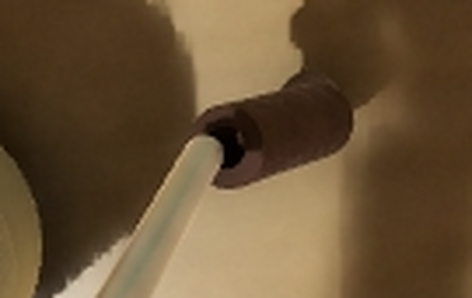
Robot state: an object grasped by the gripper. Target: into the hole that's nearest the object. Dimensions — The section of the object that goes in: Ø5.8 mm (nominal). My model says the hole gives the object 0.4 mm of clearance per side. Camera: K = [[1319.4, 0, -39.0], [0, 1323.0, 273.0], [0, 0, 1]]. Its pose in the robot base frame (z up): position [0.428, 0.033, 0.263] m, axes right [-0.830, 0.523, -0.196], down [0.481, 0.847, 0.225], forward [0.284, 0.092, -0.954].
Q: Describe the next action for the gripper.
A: Swing the object's tail end 15° up in the image and 12° farther from the camera, pivoting on its leading end. Then guide it straight in.
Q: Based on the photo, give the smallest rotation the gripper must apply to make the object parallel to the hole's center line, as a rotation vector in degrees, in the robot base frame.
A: [17, 9, -5]
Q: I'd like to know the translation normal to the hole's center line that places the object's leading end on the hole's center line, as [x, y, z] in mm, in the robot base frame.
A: [-0.2, 0.0, 0.1]
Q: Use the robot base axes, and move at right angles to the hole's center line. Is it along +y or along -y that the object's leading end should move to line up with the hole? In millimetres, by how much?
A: 0 mm
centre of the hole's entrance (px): (225, 147)
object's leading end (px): (204, 153)
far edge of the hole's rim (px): (206, 153)
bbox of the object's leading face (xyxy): [185, 135, 224, 172]
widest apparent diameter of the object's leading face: 40 px
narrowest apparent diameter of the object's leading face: 37 px
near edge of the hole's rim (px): (244, 141)
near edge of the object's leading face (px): (222, 147)
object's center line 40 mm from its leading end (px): (144, 262)
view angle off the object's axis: 22°
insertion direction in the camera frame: [0.60, -0.20, 0.77]
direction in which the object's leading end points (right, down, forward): [0.34, -0.41, 0.85]
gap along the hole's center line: 6 mm
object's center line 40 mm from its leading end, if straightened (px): (57, 196)
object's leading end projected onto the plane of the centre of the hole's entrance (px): (223, 148)
